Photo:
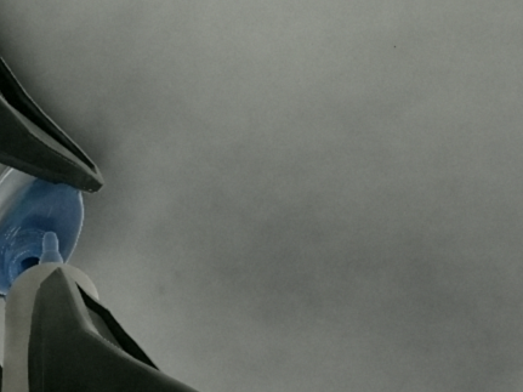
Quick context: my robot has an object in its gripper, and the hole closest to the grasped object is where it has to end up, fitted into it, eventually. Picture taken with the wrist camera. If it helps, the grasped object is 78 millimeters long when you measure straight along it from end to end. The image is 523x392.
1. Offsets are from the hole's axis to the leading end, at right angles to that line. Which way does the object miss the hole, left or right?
right
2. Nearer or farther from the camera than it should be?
nearer
